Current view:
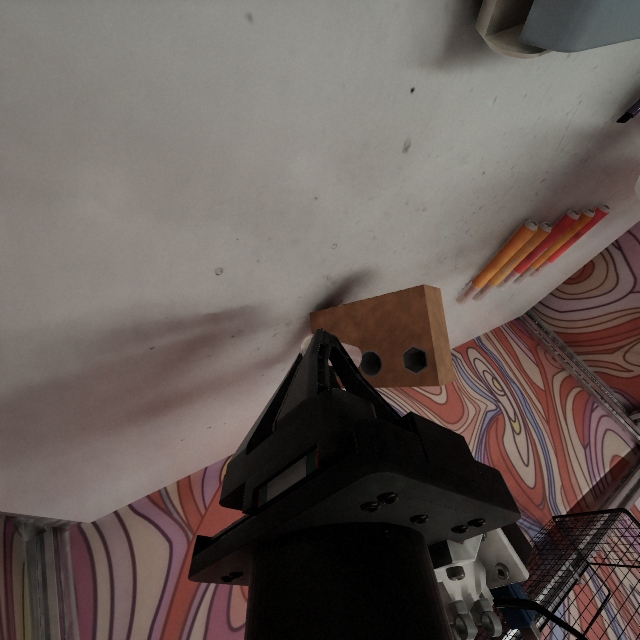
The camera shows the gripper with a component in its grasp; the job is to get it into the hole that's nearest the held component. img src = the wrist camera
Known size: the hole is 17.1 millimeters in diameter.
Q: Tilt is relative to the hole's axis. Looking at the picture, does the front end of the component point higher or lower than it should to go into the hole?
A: lower
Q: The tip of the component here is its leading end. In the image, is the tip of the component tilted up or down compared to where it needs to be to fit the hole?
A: down
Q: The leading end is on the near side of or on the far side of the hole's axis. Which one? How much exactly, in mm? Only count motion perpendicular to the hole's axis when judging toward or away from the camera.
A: 7.4 mm to the near side
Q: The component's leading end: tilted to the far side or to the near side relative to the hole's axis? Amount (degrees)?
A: 5.3 deg to the near side
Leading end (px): (352, 358)
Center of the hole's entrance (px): (370, 363)
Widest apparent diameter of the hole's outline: 24 px
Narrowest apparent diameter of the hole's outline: 20 px
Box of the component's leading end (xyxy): [343, 346, 361, 370]
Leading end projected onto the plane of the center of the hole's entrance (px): (378, 355)
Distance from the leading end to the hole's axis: 9.1 mm
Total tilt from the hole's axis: 15.7 deg
